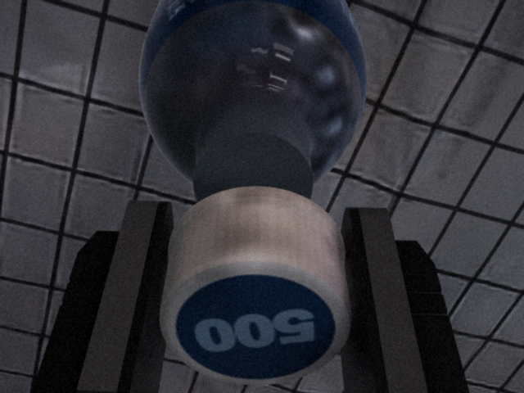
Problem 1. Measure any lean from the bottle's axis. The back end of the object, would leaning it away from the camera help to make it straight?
No

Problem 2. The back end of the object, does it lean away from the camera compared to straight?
Yes

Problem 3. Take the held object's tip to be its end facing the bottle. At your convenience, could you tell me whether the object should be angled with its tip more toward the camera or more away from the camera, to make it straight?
Away
